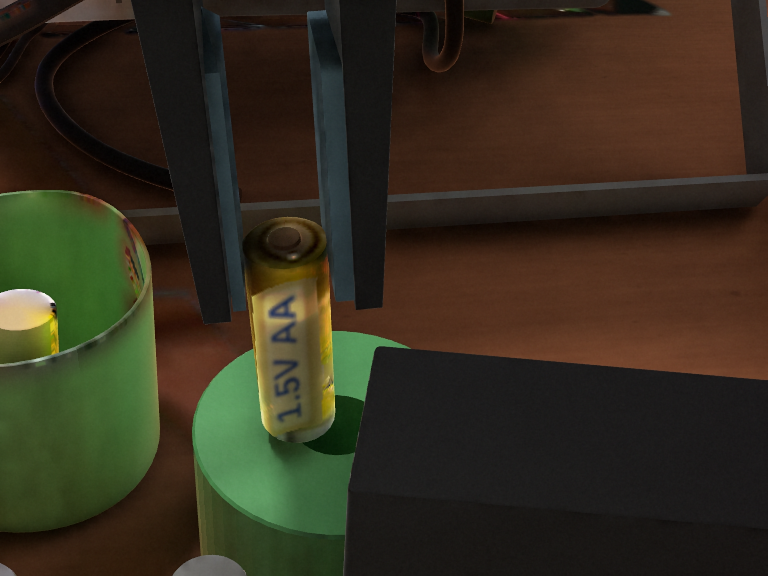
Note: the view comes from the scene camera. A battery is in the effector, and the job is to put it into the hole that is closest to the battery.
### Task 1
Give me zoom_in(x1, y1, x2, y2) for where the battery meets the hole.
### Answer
zoom_in(110, 186, 500, 576)
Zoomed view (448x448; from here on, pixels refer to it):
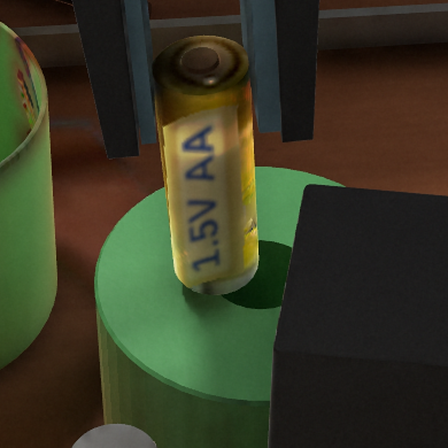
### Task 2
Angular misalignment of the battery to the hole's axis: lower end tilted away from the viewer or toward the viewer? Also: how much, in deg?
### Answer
away, 4°
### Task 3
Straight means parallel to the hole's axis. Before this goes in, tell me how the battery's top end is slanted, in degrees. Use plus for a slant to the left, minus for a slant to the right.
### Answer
+4°
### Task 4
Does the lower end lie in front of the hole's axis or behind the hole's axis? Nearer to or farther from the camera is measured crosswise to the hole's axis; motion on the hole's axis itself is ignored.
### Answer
in front
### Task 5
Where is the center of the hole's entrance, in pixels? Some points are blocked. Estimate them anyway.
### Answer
[259, 271]
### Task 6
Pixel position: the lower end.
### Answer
[216, 263]
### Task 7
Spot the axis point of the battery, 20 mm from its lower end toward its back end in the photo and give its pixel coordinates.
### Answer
[209, 180]
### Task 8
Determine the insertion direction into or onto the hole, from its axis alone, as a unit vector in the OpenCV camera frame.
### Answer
[-0.06, 0.78, 0.63]
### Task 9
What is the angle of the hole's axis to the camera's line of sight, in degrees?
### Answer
44°
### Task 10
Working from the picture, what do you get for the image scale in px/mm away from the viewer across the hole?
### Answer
4.2
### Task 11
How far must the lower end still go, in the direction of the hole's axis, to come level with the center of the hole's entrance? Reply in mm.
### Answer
4 mm
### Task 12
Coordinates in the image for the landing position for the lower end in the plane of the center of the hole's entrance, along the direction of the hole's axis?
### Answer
[216, 279]
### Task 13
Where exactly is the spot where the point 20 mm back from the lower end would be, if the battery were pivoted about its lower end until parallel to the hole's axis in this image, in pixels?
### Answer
[217, 174]
